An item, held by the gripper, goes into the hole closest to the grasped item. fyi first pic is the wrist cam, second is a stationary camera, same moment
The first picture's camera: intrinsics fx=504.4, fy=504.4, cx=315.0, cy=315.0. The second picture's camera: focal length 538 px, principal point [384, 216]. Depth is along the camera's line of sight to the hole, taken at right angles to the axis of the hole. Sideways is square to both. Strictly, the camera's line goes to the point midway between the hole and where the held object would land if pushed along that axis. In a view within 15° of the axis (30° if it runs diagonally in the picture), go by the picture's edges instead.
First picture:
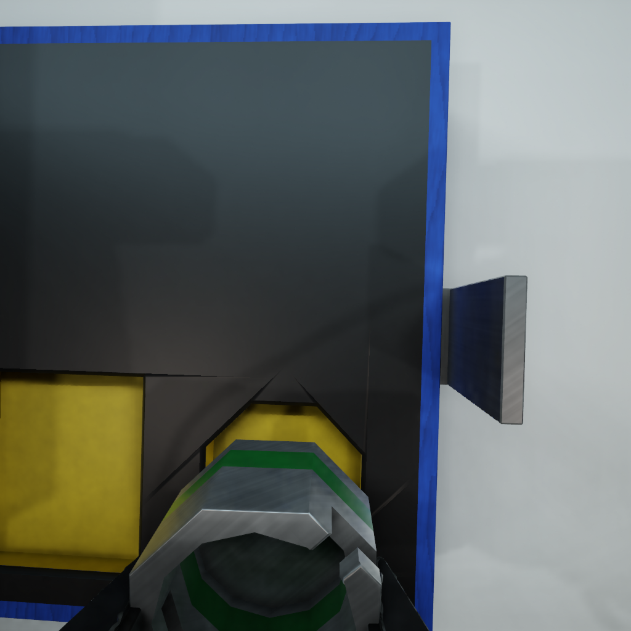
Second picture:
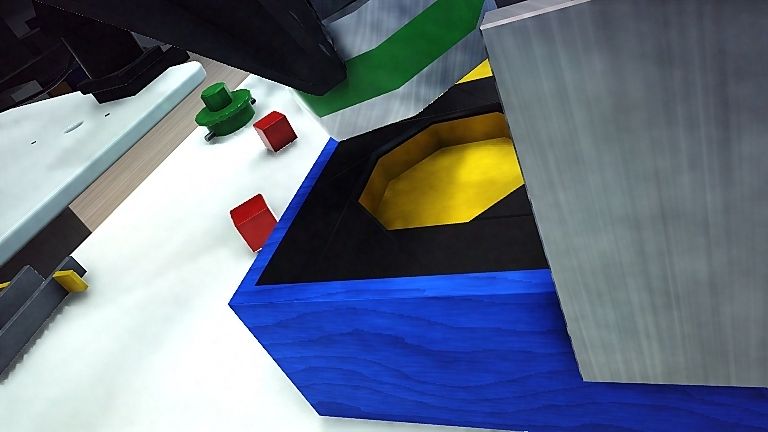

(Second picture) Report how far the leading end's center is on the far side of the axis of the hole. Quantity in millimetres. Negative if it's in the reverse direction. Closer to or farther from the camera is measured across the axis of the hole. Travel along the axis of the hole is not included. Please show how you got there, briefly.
The second picture: leading end at [402, 71], hole at [445, 159]
The first picture: leading end at [273, 528], hole at [280, 485]
Let g be the gap along the axis, d the offset away from the second picture's camera, and s the offset to the right in the second picture
s ≈ -1.9 mm
In the second picture it looks 20.5 mm out along the axis: 0.85 g + 0.52 d = 20.5
In the first picture it looks 2.3 mm across the axis (right is positive): -0.72 d - 0.69 s = 2.3
Solving: g = 25.0 mm, d = -1.4 mm
So: -1.4
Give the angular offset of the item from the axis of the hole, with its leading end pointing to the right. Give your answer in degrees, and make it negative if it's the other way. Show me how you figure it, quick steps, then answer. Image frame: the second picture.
Leading end at [402, 71]
10 mm back along its center line: [378, 29]
If it were straight, that would be at [384, 26]
The difference has a component of 6.7 px to the left
At about 5.07 px/mm, that's 6.7 / 5.07 = 1.3 mm
Its back end leans asin(1.3 / 10) = 7° that way, so its leading end points to the right
So: 7
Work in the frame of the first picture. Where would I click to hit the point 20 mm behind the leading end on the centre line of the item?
[261, 588]
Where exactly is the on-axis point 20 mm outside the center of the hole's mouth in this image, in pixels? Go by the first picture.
[268, 514]
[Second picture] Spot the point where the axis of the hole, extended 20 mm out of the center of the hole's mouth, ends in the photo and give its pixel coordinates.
[417, 85]
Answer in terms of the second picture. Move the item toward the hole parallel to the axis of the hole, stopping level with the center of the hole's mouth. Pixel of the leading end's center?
[439, 165]
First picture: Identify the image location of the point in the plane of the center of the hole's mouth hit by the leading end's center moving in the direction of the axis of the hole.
[287, 490]
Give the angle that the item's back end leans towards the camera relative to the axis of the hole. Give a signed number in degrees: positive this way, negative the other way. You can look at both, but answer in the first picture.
-6
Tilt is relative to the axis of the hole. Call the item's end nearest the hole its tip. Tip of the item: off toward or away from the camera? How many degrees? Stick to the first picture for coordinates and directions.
Toward, 6°
